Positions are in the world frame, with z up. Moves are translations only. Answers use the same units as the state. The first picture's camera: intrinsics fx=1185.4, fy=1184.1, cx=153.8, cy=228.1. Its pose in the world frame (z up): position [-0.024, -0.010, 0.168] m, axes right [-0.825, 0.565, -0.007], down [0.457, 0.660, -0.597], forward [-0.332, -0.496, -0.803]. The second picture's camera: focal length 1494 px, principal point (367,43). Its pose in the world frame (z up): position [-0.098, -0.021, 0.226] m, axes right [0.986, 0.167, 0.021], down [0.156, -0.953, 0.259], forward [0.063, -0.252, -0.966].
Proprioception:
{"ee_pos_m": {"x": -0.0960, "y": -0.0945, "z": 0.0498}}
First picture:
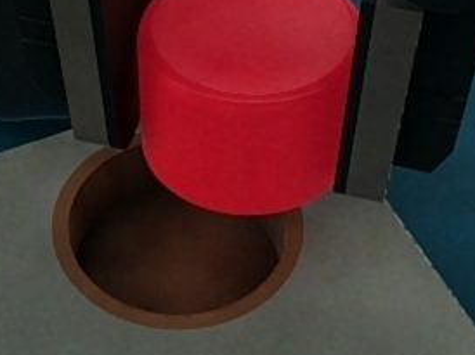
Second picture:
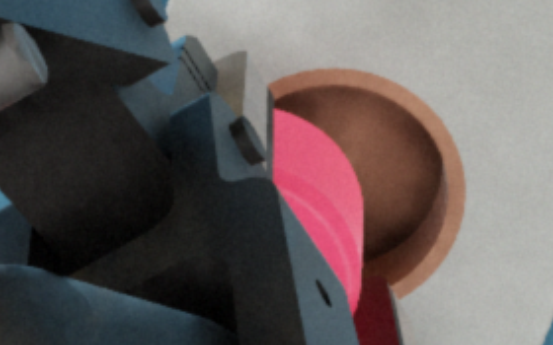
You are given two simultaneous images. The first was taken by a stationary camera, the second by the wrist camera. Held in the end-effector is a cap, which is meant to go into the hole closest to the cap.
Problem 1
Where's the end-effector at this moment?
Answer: {"x": -0.0960, "y": -0.0945, "z": 0.0498}
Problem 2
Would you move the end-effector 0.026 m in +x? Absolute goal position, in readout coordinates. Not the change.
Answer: {"x": -0.0700, "y": -0.0945, "z": 0.0498}
